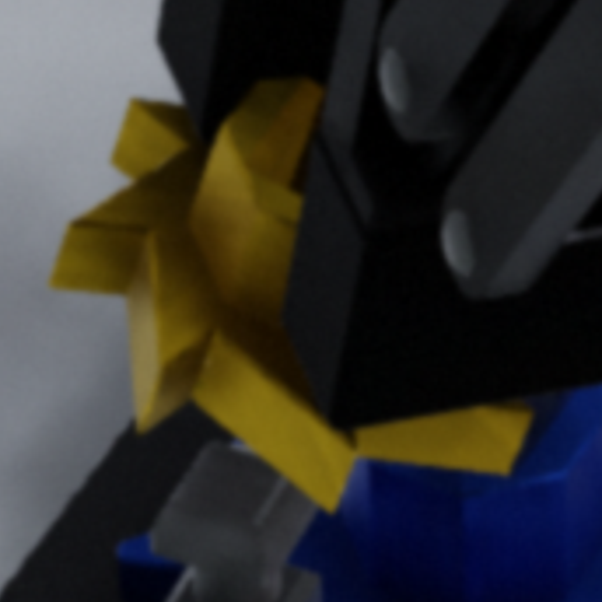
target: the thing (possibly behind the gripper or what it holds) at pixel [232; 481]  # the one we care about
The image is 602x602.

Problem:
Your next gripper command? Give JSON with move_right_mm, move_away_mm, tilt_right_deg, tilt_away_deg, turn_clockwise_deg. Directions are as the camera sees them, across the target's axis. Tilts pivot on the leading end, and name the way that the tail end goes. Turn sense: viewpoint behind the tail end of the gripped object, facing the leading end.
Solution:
{"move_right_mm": -4.7, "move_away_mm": 0.6, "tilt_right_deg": -16, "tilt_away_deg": 1, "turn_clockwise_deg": 0}
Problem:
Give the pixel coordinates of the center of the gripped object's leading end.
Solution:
[304, 318]
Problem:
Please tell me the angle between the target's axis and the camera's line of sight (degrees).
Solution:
44°
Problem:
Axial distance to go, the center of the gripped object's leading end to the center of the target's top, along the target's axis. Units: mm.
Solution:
14.5 mm
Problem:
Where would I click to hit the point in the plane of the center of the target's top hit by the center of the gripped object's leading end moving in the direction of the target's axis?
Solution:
[309, 485]
